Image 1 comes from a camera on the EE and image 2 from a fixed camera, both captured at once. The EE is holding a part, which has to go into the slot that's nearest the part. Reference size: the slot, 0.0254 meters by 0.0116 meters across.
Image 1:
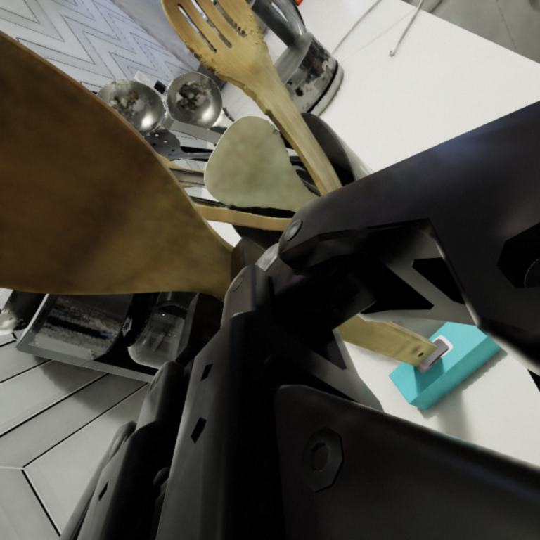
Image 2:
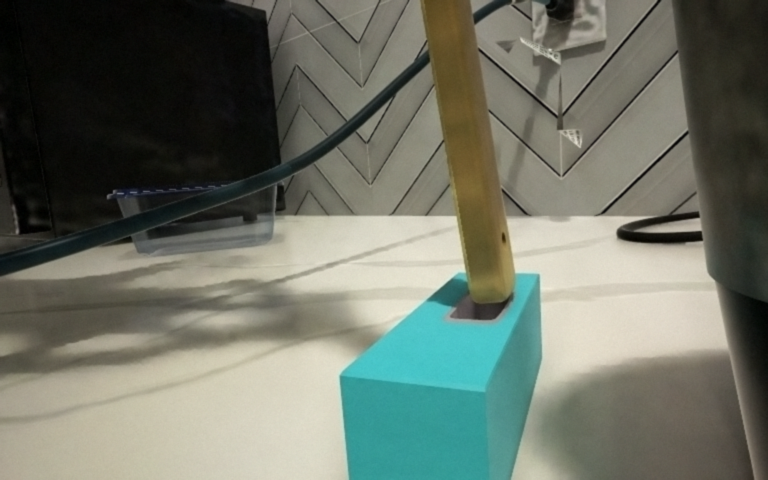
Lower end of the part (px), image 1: (424, 353)
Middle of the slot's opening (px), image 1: (431, 353)
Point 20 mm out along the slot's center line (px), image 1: (418, 346)
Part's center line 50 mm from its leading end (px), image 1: (394, 340)
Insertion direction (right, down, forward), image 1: [0.73, 0.41, 0.54]
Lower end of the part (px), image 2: (497, 296)
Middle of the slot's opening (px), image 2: (483, 304)
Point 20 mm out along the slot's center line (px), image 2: (479, 227)
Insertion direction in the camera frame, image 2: [0.08, 0.99, 0.14]
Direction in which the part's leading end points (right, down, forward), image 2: [0.17, 0.98, 0.08]
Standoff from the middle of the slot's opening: 1.3 mm
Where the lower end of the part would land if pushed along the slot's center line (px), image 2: (497, 300)
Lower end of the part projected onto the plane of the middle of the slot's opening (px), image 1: (425, 354)
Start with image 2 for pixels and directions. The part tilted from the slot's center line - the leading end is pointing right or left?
Right
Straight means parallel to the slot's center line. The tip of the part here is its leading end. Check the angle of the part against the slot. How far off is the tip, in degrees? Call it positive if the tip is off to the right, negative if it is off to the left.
+6°
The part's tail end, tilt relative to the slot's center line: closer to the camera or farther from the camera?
Farther
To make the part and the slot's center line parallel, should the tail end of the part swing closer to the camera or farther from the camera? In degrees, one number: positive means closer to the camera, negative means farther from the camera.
2
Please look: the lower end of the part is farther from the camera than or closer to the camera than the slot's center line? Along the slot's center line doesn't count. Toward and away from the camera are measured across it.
Farther
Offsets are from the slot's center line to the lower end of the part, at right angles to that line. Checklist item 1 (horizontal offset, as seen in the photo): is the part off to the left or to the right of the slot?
Right
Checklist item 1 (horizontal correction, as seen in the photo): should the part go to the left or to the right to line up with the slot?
Left
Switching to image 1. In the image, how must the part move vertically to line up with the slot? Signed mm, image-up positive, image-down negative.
+2.6 mm
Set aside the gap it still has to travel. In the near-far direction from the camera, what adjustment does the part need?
Move it nearer the camera.
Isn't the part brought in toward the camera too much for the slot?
No
